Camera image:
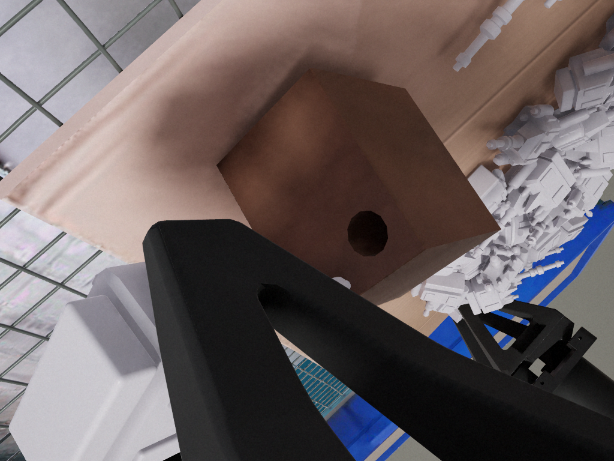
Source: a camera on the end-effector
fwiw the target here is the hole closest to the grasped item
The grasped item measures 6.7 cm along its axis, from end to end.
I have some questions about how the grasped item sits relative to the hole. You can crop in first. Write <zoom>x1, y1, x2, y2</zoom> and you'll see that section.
<zoom>250, 150, 470, 370</zoom>
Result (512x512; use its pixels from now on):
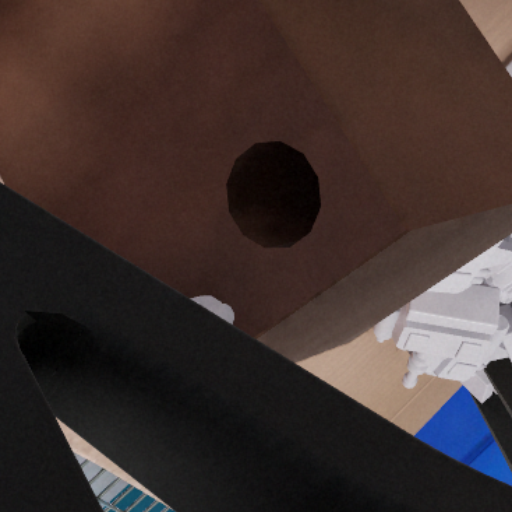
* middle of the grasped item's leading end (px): (223, 315)
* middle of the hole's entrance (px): (272, 195)
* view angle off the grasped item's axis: 34°
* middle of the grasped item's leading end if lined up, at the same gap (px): (212, 206)
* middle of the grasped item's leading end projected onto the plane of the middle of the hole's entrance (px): (283, 297)
